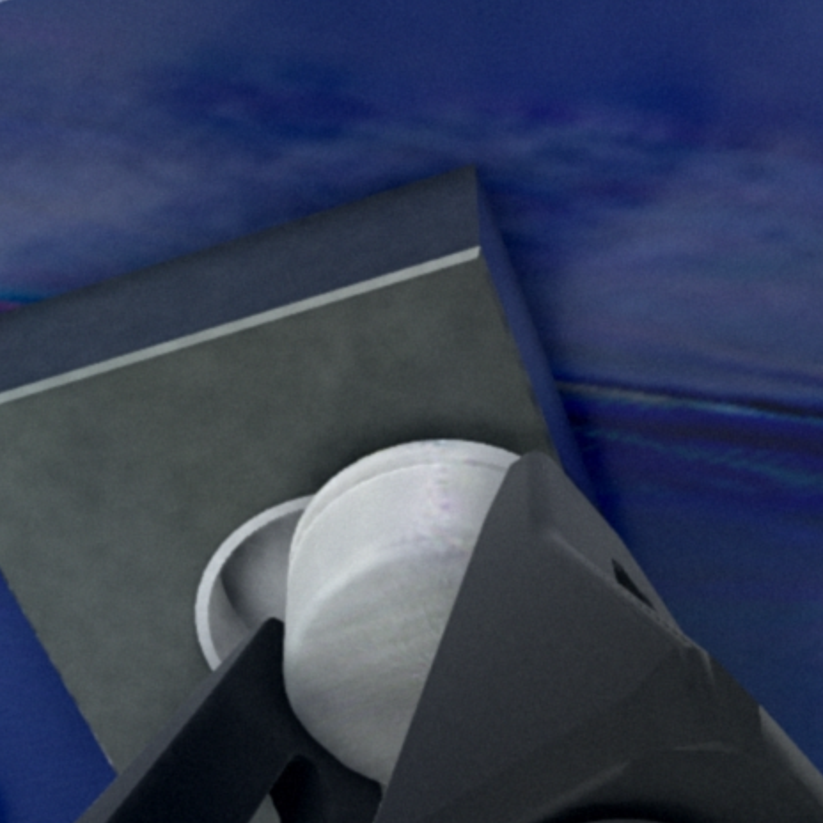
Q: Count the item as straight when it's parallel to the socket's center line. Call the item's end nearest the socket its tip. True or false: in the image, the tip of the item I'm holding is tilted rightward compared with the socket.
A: False

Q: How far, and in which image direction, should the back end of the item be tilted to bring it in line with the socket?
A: 2° to the left

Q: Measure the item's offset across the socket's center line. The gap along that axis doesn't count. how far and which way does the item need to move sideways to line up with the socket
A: 9 mm left

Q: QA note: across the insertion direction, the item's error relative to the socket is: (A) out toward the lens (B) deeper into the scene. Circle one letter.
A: A

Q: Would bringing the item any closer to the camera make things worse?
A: Yes

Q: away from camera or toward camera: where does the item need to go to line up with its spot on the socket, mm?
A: away from camera, 12 mm
